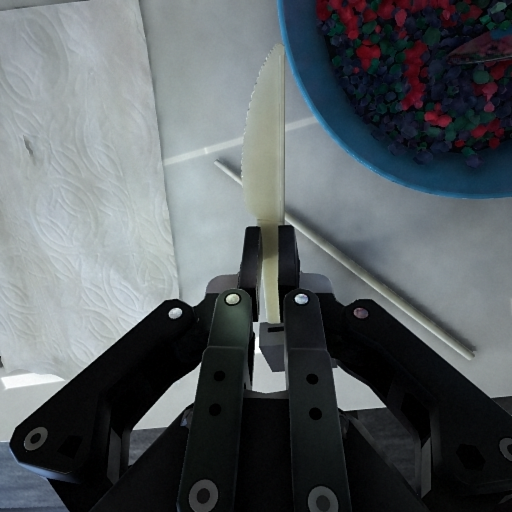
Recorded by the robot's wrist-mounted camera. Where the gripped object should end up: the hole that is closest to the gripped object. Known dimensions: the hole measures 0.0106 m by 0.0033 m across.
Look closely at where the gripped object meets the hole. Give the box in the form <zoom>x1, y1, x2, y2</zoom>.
<zoom>220, 280, 320, 380</zoom>
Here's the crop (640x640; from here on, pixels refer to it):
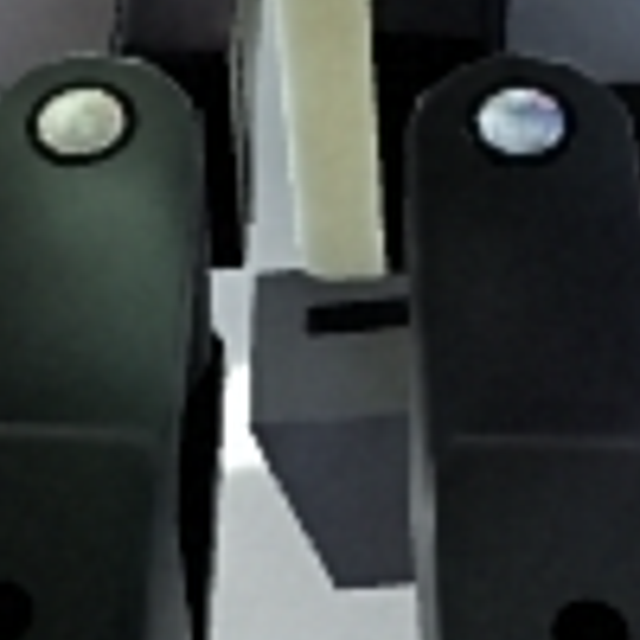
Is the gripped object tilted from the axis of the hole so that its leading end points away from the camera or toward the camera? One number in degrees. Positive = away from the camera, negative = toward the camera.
4
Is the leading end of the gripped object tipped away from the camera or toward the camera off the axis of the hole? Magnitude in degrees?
Away, 4 deg
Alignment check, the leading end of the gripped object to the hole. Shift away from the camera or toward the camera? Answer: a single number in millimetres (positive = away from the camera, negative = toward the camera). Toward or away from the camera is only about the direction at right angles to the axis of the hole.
-2.4
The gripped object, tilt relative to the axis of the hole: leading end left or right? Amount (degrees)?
Left, 11 deg
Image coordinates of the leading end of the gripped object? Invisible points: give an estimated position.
[349, 269]
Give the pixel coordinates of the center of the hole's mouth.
[360, 316]
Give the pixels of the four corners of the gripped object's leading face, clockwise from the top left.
[303, 258], [395, 256], [396, 280], [303, 282]
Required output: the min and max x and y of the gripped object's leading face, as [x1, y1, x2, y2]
[303, 256, 396, 282]
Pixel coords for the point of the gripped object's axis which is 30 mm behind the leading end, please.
[343, 78]
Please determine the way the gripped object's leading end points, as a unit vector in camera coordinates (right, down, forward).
[0.06, 0.67, 0.74]
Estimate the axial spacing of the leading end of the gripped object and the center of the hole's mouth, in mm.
4.1 mm
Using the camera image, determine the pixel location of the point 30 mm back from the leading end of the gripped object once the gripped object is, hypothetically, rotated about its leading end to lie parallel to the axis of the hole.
[268, 83]
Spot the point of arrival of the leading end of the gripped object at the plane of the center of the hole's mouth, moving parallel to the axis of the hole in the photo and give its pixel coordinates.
[359, 291]
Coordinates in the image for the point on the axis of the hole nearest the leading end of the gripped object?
[350, 294]
